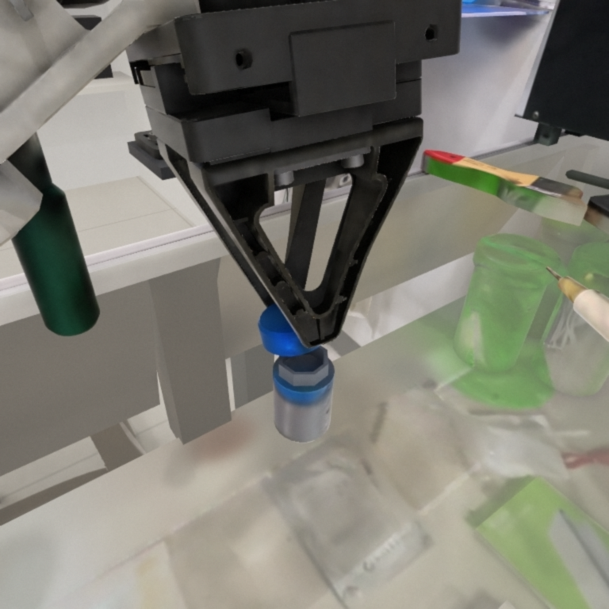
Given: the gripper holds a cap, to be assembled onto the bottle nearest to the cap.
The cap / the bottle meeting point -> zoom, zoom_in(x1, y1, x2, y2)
zoom_in(240, 300, 350, 410)
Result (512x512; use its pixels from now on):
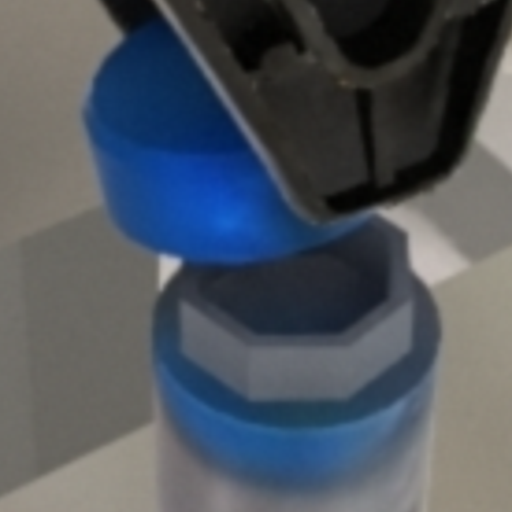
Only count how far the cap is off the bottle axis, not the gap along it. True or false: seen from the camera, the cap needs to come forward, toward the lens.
True
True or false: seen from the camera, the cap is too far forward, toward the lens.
False
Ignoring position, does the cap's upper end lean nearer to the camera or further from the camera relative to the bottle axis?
further
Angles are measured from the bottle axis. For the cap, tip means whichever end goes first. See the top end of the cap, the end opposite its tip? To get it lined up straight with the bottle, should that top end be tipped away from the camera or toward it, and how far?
Toward the camera, 5 degrees.
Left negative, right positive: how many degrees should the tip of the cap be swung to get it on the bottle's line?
-10°
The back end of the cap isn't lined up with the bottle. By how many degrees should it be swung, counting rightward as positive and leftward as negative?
+10°
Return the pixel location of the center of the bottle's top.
(296, 264)
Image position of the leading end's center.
(256, 166)
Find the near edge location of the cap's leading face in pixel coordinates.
(250, 262)
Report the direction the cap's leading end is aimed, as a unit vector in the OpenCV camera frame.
[0.16, 0.84, 0.51]
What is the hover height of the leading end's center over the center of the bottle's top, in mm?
8.1 mm
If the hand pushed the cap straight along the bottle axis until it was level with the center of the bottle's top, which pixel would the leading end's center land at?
(255, 237)
